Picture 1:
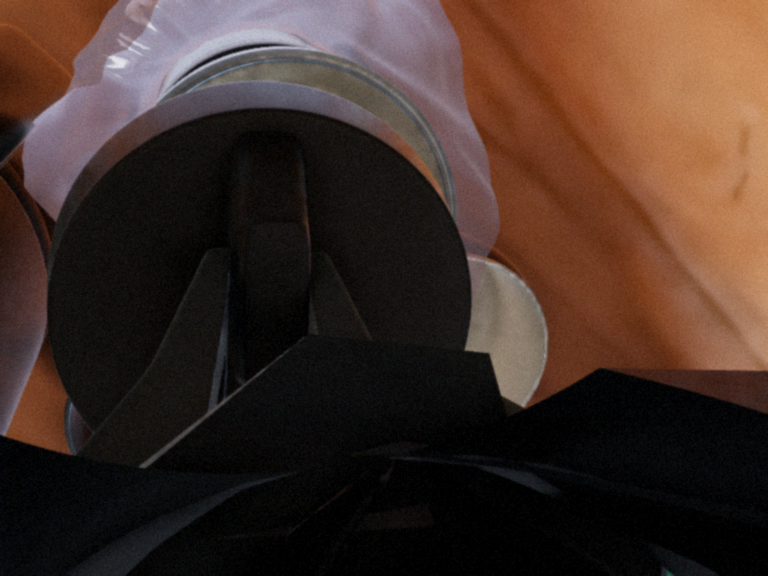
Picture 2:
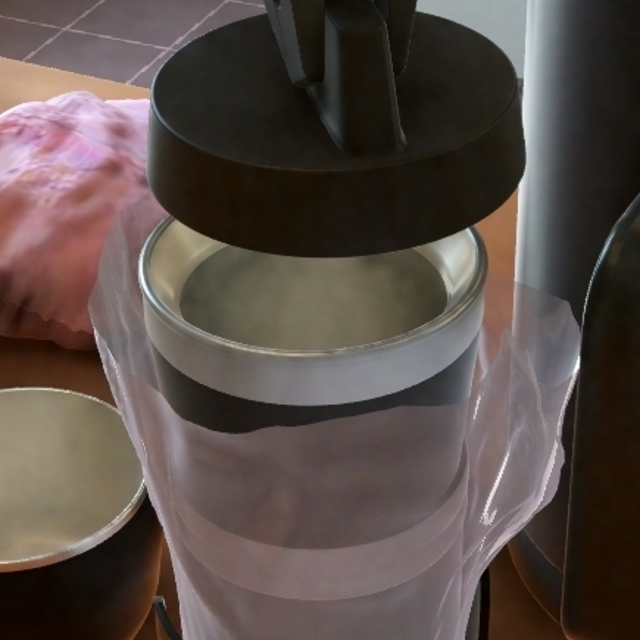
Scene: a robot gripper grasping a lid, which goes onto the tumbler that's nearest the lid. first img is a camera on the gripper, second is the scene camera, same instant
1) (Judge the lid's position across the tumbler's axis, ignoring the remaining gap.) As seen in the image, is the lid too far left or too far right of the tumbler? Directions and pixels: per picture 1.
Too far left

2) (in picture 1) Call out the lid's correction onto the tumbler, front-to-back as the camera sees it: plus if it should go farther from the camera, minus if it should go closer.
-4.5 mm

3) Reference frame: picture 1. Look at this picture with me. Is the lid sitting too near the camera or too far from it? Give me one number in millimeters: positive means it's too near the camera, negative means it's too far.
-4.5 mm

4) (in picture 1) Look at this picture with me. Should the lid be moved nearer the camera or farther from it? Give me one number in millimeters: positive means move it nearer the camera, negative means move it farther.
+4.5 mm
